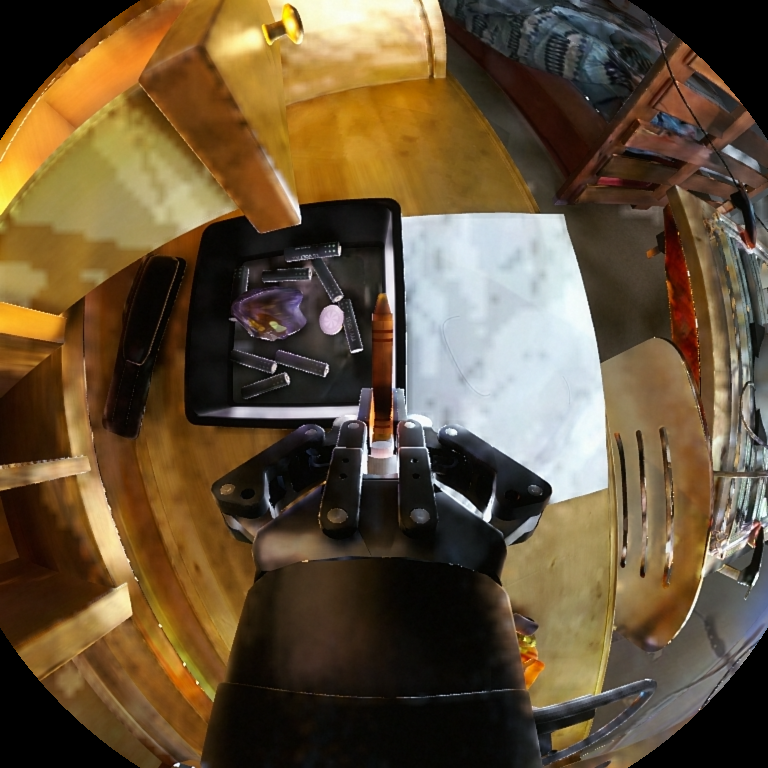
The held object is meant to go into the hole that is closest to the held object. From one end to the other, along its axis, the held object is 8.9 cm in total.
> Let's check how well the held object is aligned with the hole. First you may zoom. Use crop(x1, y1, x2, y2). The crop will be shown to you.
crop(330, 360, 440, 470)
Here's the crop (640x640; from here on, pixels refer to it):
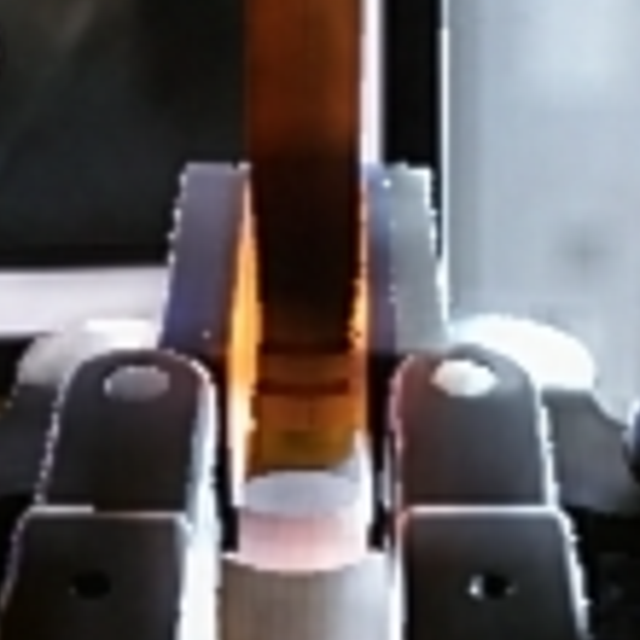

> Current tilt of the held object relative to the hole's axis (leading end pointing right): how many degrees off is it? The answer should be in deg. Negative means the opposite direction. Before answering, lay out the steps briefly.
Leading end at (304,457)
30 mm back along its center line: (304,205)
If it were straight, that would be at (299,218)
The difference has a component of 5.9 px right
At about 9.94 px/mm, that's 5.9 / 9.94 = 0.6 mm
Its rear end leans asin(0.6 / 30) = 1° that way, so its leading end points left
Answer: -1

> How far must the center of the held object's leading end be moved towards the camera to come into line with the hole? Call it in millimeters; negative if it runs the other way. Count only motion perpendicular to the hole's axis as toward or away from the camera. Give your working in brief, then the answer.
Leading end at (304,457), hole at (300,493)
Gap along the axis ≈ 2.5 mm
Pushed straight in, it lands at (304,475)
Its miss has a component of 18.2 px farther from the camera
Scale that way ≈ 5.67 px/mm
Offset = 18.2 / 5.67 = 3.2 mm
Answer: 3.2

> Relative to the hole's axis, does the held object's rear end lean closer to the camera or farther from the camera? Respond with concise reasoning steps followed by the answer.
If it were straight, the held object would be seen about 53° from end-on
It's seen about 58° from end-on
Its rear end leans 58 - 53 = 5° farther from the camera, so its leading end points closer to the camera
Answer: Farther
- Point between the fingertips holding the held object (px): (305,253)
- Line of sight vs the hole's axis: 51 degrees
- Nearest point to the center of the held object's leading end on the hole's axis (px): (299,475)
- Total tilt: 6 degrees
